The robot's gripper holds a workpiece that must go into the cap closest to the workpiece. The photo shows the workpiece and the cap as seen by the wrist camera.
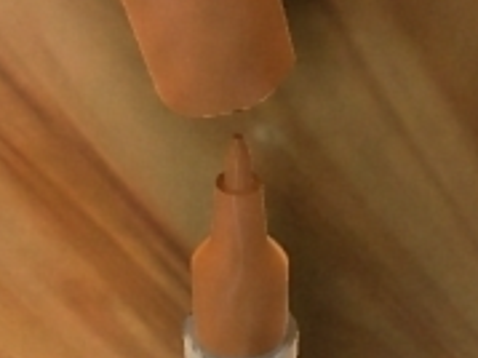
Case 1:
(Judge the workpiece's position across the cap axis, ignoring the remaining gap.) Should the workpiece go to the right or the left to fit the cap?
It should go to the right.
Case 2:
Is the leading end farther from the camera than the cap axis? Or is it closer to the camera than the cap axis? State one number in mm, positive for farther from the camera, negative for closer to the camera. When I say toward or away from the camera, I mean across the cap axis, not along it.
-2.0
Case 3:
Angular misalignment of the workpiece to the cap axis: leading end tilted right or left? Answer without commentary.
Right
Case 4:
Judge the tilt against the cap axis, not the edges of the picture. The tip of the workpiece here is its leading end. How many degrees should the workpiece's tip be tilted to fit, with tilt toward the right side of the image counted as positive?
-15.0°
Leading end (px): (238, 136)
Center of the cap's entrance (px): (226, 76)
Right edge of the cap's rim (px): (285, 57)
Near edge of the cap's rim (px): (237, 109)
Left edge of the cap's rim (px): (168, 96)
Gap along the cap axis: 4.7 mm
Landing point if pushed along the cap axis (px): (223, 91)
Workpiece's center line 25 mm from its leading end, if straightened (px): (298, 325)
